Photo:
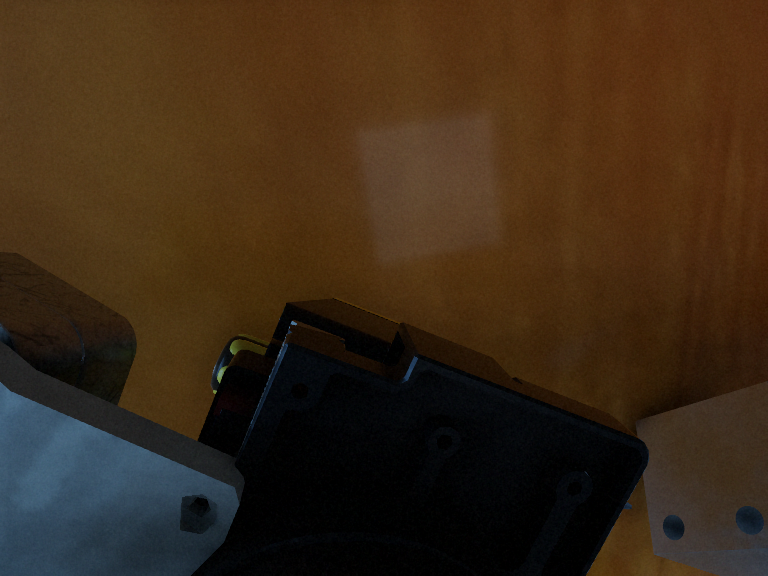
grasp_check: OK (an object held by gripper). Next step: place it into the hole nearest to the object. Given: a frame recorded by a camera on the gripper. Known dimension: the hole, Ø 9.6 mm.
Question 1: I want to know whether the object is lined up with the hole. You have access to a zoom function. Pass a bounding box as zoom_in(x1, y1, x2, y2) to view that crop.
zoom_in(590, 460, 700, 570)
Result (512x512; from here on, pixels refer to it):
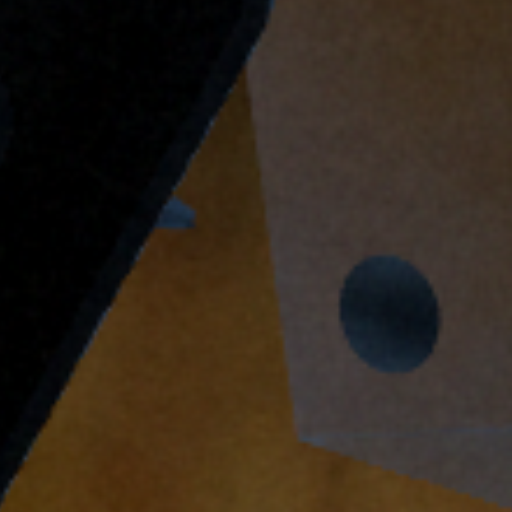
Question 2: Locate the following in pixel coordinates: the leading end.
(190, 220)
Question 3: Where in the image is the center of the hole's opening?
(388, 313)
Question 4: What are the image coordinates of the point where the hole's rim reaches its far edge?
(339, 296)
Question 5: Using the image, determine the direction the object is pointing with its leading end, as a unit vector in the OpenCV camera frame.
[0.92, 0.37, 0.16]
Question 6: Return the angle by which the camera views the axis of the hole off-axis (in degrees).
38°
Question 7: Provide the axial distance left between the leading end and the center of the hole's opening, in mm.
25.6 mm
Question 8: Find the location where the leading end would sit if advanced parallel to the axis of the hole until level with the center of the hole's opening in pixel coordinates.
(409, 298)
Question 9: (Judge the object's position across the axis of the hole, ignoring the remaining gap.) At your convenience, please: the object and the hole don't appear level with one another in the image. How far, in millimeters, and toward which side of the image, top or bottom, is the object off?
Toward the top, 1.8 mm
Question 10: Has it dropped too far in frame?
No
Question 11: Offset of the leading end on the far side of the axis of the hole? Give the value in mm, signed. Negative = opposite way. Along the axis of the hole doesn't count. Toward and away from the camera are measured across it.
-1.7
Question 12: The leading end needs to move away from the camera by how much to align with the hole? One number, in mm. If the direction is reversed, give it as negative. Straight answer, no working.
1.7
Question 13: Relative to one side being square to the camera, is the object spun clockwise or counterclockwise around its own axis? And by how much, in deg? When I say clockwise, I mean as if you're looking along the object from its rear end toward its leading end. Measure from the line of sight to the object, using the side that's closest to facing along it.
Counterclockwise, 22°
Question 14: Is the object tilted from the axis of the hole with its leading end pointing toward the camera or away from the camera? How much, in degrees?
Toward, 7°
